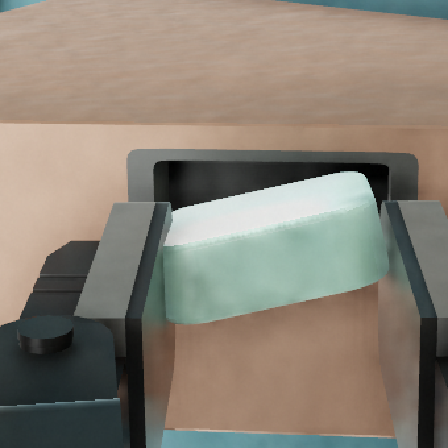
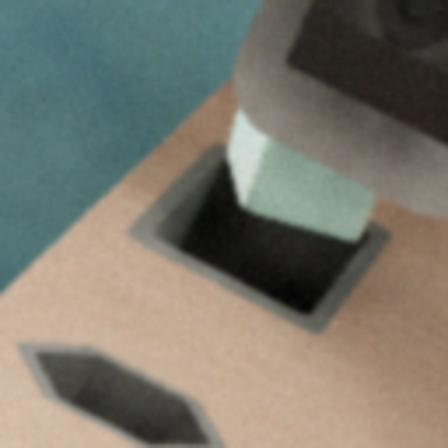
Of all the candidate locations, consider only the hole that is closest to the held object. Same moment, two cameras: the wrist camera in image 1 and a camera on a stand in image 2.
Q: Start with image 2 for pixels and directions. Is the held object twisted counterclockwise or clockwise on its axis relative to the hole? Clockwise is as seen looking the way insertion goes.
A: counterclockwise
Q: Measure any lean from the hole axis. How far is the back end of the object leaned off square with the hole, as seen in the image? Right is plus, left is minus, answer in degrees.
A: -9°
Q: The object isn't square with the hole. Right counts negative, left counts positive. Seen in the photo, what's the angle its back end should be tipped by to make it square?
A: -9°
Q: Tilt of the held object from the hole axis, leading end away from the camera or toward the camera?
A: toward
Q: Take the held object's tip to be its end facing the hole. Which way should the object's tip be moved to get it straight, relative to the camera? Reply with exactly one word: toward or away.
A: away
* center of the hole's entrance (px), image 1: (271, 212)
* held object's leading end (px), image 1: (268, 226)
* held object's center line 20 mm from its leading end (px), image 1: (268, 260)
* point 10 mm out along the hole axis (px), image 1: (265, 239)
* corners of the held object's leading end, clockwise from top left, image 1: (162, 212), (358, 167), (375, 240), (179, 283)
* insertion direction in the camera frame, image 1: [0.10, -0.27, 0.96]
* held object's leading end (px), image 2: (291, 195)
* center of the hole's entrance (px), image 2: (265, 233)
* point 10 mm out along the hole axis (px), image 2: (318, 124)
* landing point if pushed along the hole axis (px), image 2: (270, 236)
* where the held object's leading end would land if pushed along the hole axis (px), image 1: (270, 215)
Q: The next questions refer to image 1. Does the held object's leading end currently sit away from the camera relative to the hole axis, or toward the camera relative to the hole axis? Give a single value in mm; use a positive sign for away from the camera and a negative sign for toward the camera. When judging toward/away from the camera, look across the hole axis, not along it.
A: 1
